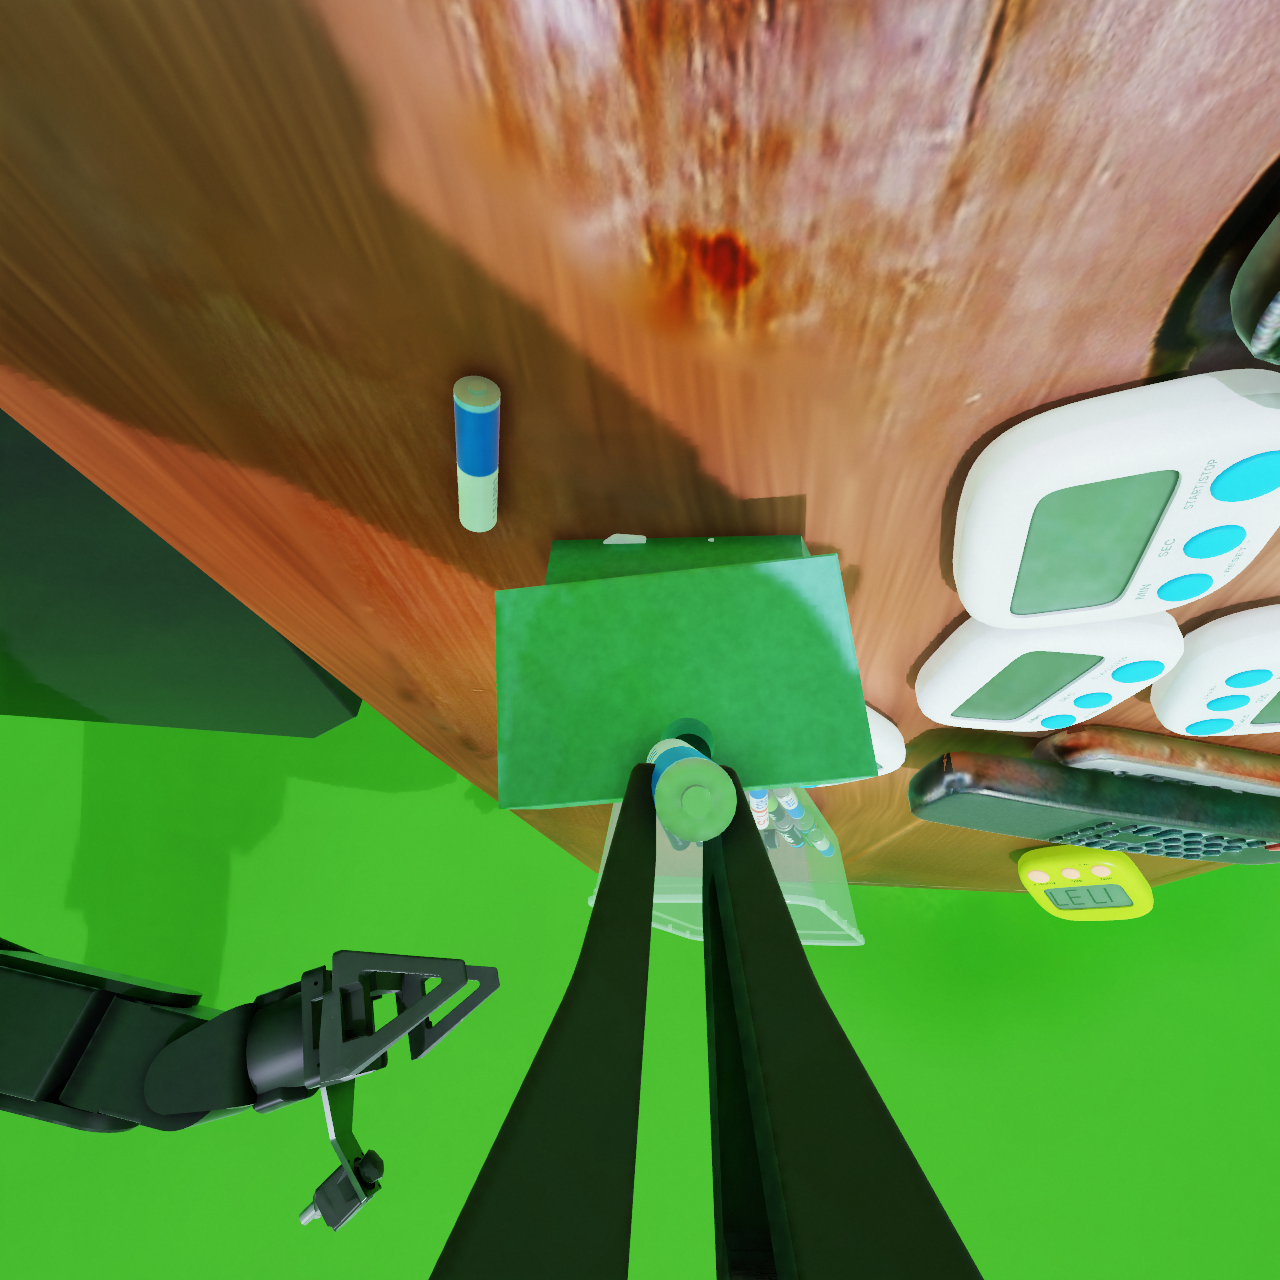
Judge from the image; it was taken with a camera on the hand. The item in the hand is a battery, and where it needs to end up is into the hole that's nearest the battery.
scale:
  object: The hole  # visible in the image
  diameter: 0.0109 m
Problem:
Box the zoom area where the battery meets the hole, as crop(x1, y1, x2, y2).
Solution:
crop(600, 680, 750, 830)
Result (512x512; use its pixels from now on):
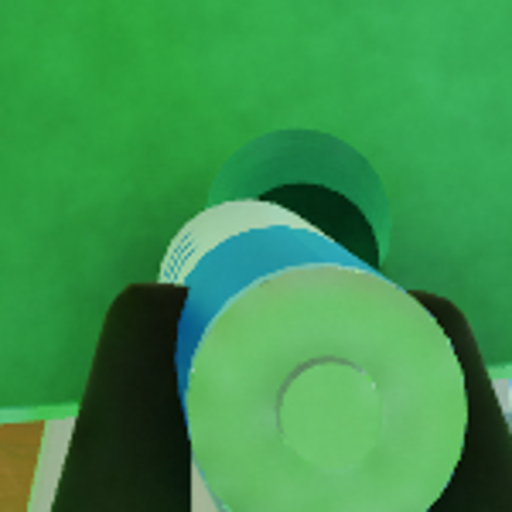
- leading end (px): (246, 289)
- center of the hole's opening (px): (297, 221)
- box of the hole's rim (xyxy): [204, 128, 391, 316]
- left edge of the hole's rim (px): (204, 222)
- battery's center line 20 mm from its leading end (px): (274, 330)
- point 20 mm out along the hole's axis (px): (292, 180)
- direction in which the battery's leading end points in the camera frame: [-0.01, 0.10, 0.99]
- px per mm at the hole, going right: 17.0
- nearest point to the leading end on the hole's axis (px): (297, 218)
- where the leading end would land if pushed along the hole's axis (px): (247, 291)

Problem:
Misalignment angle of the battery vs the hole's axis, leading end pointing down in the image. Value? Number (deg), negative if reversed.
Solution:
-10

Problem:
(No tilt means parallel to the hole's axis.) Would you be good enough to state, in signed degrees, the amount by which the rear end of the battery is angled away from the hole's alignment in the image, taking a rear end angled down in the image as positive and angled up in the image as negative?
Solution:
+10°

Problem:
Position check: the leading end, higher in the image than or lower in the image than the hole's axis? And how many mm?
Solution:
4.0 mm lower

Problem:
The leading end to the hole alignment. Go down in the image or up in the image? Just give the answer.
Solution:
up

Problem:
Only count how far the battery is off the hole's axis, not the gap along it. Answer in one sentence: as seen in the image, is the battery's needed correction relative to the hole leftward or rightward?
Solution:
Its needed correction is rightward.

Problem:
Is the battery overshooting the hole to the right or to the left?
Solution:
left
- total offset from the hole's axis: 5.0 mm
